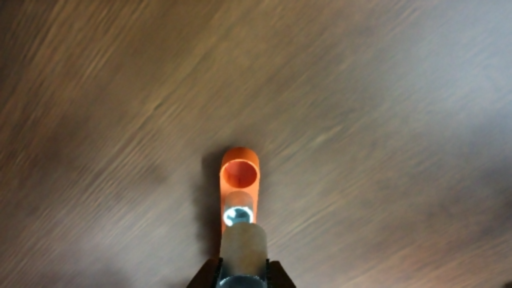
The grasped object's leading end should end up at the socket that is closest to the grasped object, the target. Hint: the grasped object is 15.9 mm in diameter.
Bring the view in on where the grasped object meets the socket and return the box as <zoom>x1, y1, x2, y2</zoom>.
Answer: <zoom>130, 78, 340, 288</zoom>
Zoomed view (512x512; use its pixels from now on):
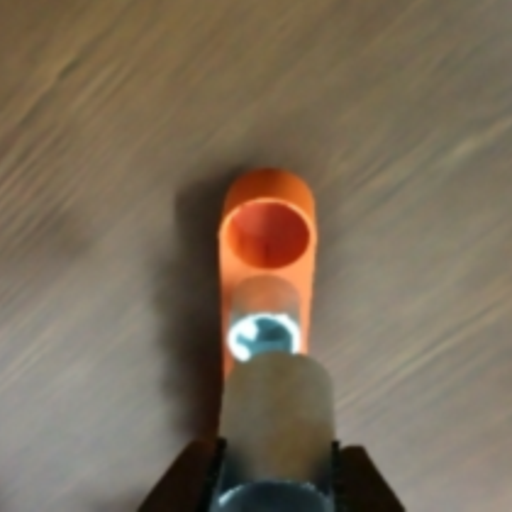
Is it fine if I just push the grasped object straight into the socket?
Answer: No. Move the grasped object 3.0 mm left and 2.4 mm away from the camera. Then guide it straight in.
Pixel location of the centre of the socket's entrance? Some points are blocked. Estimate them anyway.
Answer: (267, 236)
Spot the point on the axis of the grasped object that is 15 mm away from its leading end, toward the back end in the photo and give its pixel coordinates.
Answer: (276, 478)
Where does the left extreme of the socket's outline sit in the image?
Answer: (225, 234)
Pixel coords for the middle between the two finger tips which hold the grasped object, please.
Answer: (276, 485)
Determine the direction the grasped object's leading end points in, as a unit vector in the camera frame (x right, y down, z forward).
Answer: [-0.01, -0.51, 0.86]
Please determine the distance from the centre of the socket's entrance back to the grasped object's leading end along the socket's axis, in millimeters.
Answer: 39.8 mm
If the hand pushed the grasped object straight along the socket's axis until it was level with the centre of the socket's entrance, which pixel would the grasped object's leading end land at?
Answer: (283, 226)
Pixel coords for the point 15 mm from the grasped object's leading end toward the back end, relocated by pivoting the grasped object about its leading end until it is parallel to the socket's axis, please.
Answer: (276, 477)
